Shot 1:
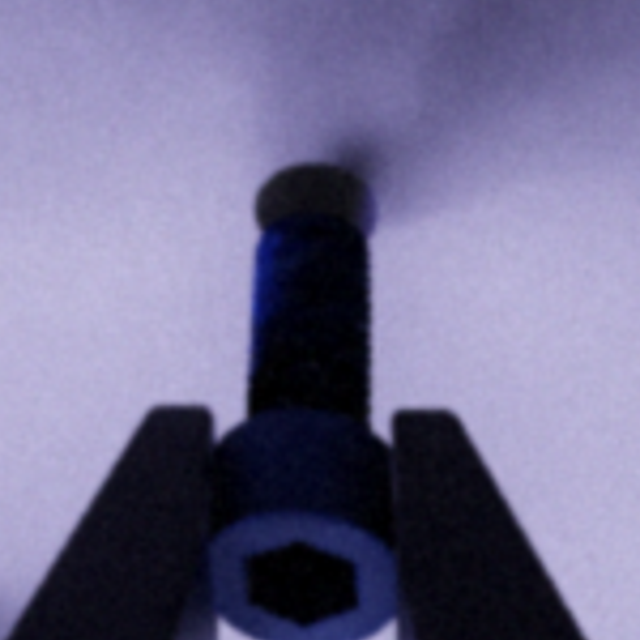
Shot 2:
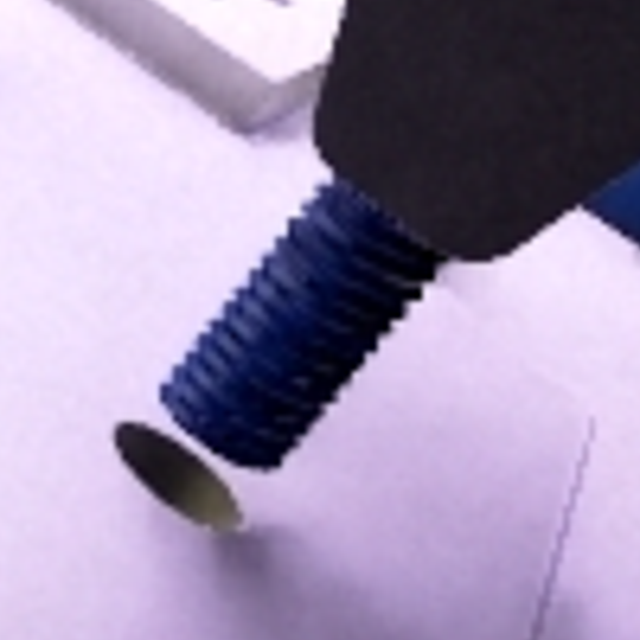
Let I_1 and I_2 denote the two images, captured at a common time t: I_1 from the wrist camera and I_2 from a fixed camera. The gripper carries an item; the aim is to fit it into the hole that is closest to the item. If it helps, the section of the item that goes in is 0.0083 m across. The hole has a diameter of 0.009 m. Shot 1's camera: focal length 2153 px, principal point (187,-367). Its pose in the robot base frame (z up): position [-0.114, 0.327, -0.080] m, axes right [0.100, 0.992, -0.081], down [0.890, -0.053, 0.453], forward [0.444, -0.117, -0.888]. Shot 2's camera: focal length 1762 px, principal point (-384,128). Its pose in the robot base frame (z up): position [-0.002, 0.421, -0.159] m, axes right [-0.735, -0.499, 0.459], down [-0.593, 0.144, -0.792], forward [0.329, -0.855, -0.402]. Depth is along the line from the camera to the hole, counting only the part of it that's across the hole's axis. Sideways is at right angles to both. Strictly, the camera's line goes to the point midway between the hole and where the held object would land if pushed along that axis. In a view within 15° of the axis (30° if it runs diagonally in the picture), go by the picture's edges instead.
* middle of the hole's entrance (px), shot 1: (316,212)
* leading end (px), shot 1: (312,249)
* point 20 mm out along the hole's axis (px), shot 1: (307,423)
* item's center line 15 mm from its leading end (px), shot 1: (306,410)
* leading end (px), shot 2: (217,427)
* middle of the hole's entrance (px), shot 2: (178,474)
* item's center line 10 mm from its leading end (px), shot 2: (319,302)
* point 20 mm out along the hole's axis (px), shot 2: (386,221)
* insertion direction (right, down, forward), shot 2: [-0.46, 0.79, 0.40]
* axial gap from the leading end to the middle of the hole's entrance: 4 mm
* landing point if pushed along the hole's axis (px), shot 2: (179,473)
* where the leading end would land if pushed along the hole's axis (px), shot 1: (313,212)
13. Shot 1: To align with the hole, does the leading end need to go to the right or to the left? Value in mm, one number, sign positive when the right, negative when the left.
0
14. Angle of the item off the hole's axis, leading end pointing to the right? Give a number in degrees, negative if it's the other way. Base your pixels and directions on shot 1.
0
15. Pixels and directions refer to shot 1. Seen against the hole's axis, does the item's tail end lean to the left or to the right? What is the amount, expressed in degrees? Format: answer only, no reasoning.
0°
